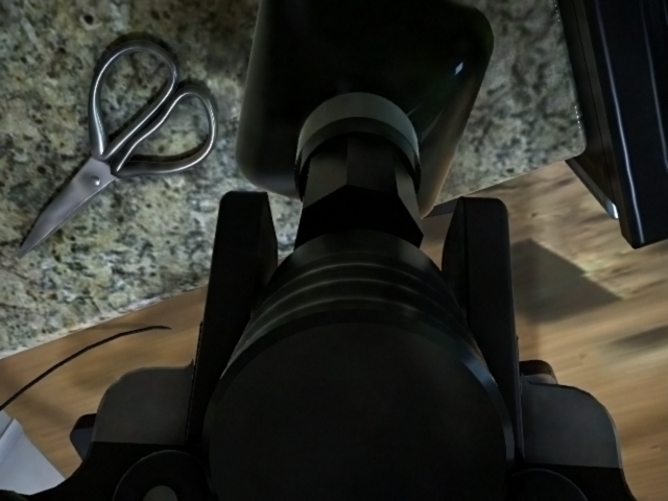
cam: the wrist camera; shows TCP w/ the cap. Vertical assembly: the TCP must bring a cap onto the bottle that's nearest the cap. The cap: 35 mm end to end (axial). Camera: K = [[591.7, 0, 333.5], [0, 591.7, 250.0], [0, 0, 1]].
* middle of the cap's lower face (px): (357, 326)
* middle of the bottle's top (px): (357, 244)
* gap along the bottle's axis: 26.1 mm
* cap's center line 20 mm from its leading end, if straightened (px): (358, 423)
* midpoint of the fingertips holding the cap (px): (361, 222)
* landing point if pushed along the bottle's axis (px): (357, 243)
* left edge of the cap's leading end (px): (258, 325)
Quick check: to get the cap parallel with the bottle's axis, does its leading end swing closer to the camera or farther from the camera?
closer
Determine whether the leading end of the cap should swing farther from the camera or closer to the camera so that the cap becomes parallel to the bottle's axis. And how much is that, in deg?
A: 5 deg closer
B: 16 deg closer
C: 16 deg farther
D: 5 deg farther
B
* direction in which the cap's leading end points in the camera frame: [0.04, -0.25, 0.97]
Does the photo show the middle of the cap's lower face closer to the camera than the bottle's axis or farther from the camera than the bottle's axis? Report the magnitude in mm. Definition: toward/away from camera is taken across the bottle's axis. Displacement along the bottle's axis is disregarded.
0.2 mm closer
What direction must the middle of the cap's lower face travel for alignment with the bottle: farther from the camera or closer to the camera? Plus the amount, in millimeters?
0.2 mm farther
